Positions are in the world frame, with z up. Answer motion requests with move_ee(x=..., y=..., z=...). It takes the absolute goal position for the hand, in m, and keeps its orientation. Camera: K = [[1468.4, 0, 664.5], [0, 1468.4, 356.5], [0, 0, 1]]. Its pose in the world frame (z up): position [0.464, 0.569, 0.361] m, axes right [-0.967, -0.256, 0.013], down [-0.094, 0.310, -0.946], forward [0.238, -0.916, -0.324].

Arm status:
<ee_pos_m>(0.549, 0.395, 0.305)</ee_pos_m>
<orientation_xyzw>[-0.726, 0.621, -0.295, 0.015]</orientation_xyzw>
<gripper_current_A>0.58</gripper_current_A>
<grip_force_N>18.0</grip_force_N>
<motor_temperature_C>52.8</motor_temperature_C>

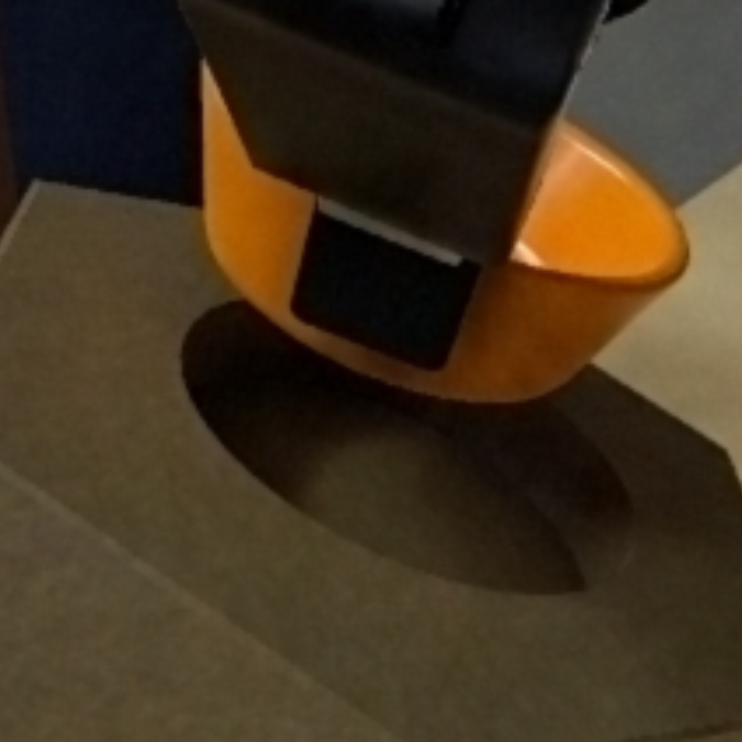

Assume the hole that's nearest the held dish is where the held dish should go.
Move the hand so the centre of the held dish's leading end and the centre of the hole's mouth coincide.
move_ee(x=0.539, y=0.410, z=0.289)
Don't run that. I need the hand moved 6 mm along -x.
move_ee(x=0.543, y=0.395, z=0.305)
